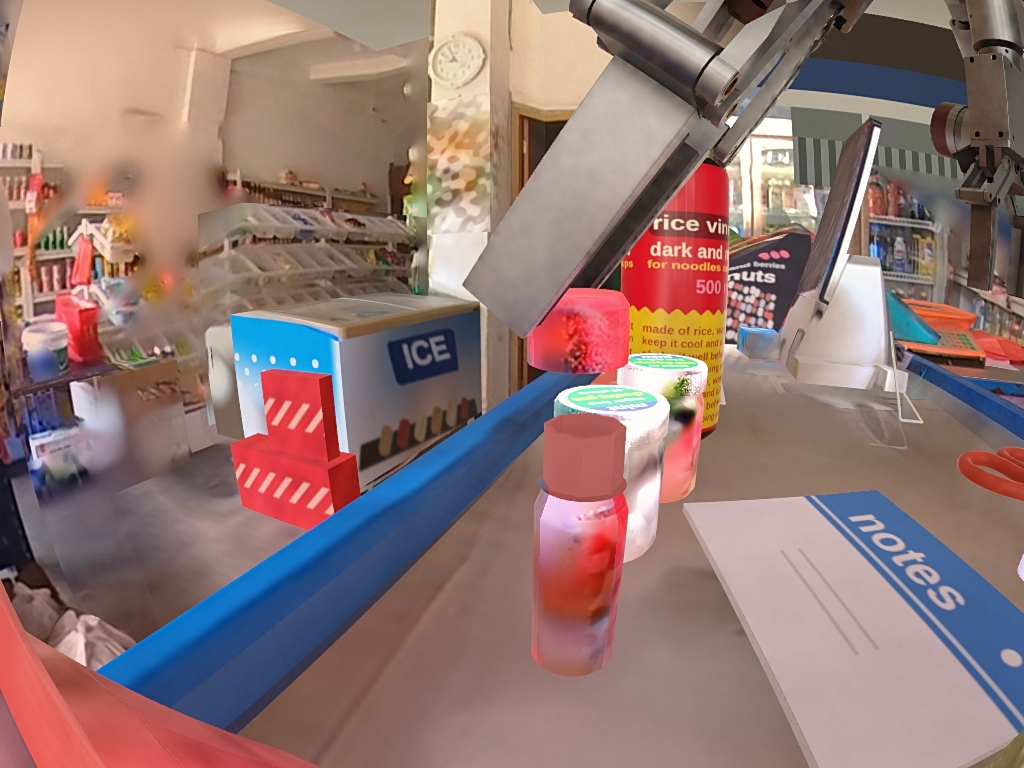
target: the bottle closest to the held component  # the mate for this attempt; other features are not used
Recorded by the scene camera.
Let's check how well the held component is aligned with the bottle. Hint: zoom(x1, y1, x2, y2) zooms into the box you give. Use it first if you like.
zoom(470, 230, 720, 480)
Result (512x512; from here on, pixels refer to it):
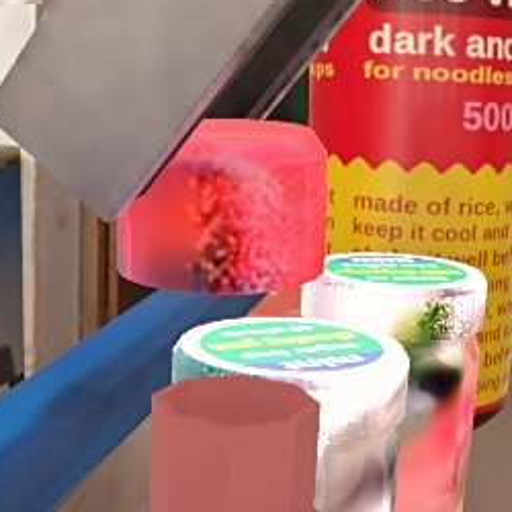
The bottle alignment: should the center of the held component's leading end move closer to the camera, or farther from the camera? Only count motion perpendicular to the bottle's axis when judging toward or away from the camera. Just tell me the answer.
Closer
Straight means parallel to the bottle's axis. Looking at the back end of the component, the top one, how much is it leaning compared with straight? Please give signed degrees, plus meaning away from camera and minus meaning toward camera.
-4°
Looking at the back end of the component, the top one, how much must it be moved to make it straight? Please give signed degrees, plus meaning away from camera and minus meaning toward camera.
+4°
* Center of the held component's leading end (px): (221, 268)
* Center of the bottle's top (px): (236, 399)
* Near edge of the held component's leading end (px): (219, 297)
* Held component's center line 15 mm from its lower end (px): (220, 161)
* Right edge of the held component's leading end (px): (324, 269)
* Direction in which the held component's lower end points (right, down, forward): [0.03, 0.95, 0.30]
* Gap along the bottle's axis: 0.0178 m
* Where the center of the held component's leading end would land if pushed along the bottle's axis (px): (217, 390)
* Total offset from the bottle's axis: 0.0048 m
